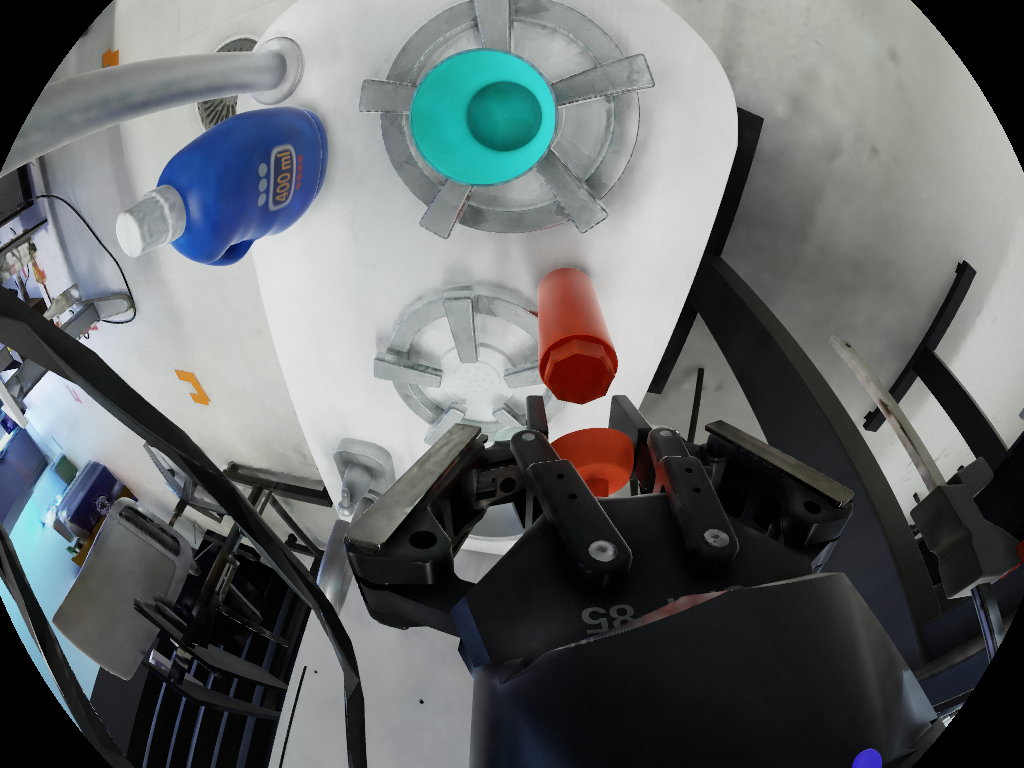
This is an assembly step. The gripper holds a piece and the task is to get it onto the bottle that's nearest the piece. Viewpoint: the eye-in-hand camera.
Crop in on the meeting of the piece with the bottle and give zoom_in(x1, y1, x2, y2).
zoom_in(430, 290, 690, 550)
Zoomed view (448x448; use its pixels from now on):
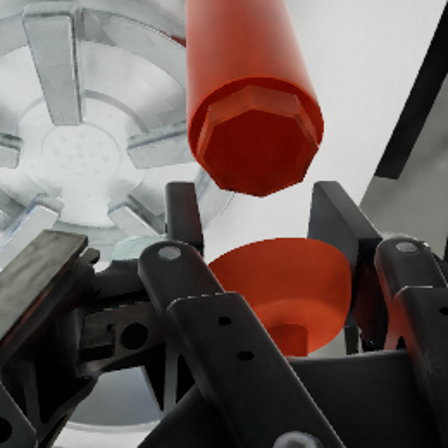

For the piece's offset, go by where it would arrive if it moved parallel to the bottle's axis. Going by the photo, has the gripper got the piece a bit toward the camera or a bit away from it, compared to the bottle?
A bit away from the camera, 13 mm.

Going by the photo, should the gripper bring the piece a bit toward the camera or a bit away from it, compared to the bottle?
A bit toward the camera, 13 mm.

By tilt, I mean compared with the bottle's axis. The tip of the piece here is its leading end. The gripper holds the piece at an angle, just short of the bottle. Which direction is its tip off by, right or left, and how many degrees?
Left, 5 degrees

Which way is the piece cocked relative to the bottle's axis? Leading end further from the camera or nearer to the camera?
nearer

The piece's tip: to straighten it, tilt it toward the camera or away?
Away, by 7°.

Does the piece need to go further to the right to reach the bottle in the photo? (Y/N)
N

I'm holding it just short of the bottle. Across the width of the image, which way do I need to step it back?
To the left.

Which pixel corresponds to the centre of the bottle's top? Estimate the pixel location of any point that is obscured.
x=257, y=153

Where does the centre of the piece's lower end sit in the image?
x=271, y=283

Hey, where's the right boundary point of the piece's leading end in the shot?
x=349, y=272

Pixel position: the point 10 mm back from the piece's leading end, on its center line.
x=277, y=323

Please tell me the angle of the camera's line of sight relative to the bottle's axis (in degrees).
40 deg

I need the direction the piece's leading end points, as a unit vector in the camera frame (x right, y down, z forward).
[-0.02, -0.73, 0.68]

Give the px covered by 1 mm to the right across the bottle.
4.1

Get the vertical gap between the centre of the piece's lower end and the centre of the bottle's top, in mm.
30 mm

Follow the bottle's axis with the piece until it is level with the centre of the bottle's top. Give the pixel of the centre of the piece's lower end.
x=265, y=191

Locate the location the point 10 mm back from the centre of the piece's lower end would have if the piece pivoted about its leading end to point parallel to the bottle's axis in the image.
x=273, y=320
